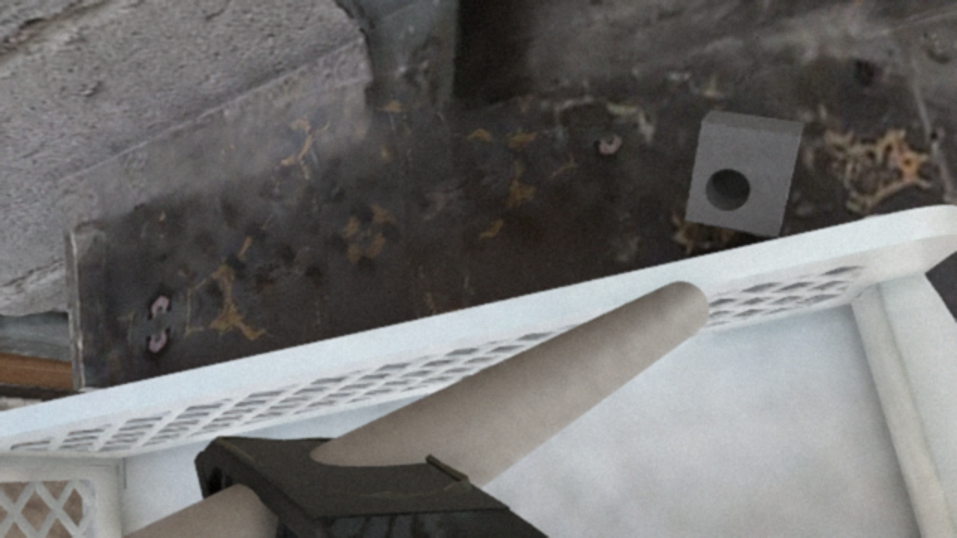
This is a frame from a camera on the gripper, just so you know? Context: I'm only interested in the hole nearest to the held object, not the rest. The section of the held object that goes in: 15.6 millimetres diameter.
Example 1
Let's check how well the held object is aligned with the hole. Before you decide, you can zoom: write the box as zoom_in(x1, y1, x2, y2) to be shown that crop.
zoom_in(460, 100, 860, 500)
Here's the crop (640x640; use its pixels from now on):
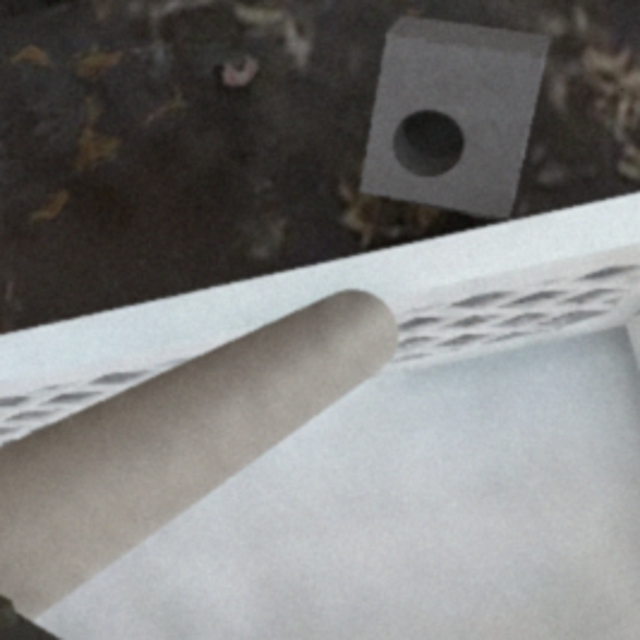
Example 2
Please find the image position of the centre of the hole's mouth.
(428, 143)
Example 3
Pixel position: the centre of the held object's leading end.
(354, 332)
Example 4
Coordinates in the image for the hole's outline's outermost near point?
(442, 112)
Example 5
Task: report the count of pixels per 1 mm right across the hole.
4.0
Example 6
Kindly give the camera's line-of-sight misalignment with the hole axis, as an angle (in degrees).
16 degrees
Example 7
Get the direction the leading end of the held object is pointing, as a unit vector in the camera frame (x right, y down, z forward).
[0.48, -0.12, 0.87]
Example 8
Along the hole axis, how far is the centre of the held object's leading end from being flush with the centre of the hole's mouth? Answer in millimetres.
122.0 mm
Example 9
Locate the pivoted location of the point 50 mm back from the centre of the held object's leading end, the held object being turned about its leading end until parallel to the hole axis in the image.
(294, 462)
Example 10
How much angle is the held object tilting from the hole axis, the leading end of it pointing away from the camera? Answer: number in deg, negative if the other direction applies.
9
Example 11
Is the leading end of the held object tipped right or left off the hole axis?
right
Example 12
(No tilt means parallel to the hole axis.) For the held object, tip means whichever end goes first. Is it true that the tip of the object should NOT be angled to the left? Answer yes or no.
no
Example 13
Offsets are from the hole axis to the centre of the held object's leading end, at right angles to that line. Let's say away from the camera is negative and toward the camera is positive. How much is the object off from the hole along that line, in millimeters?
-1.9 mm
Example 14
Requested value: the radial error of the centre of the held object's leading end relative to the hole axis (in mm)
3.9 mm
